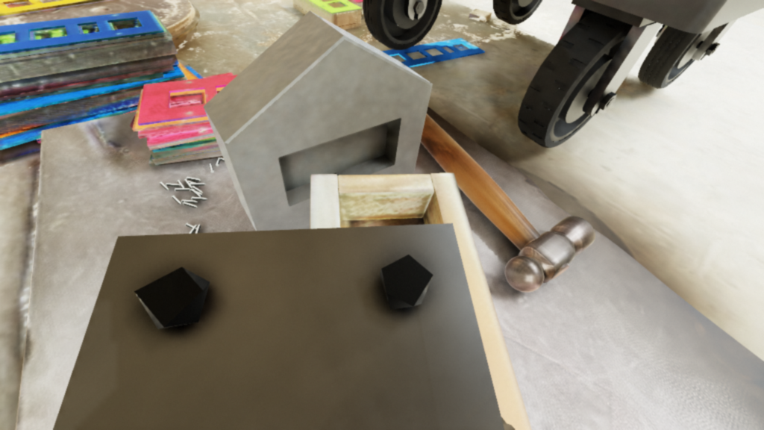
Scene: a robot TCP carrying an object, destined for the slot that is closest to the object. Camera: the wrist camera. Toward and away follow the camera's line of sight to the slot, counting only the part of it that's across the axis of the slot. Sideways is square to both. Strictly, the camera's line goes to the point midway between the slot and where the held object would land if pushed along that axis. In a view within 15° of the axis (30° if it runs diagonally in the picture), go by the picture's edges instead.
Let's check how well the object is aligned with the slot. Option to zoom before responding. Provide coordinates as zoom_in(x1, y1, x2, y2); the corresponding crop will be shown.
zoom_in(260, 80, 530, 350)
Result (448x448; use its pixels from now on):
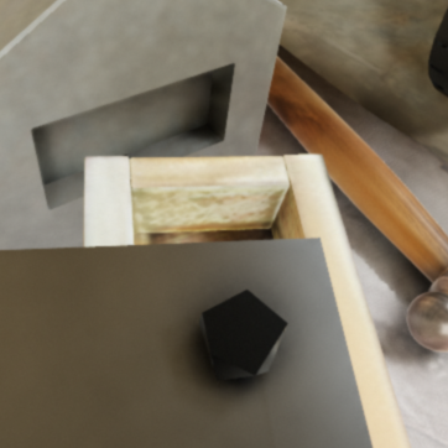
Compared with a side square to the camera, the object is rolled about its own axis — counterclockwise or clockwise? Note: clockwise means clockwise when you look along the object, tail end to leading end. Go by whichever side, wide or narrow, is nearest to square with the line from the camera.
clockwise
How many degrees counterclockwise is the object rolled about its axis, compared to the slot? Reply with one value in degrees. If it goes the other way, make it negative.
0
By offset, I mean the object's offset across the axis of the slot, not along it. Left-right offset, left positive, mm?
-4 mm
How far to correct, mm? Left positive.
4 mm
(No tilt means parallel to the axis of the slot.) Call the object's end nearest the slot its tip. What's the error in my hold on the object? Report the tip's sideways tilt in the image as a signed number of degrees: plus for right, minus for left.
27°
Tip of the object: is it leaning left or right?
Right.
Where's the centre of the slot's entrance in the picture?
[143, 135]
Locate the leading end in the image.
[201, 186]
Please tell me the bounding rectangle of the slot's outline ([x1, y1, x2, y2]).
[30, 62, 235, 210]
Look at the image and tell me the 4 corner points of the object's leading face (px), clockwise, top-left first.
[83, 155], [323, 152], [294, 210], [90, 216]
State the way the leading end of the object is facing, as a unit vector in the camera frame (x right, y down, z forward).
[-0.12, -0.85, 0.52]
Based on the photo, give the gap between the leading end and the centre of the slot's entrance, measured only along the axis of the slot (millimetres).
36
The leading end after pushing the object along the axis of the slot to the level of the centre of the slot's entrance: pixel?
[151, 131]
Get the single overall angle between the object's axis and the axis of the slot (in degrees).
28
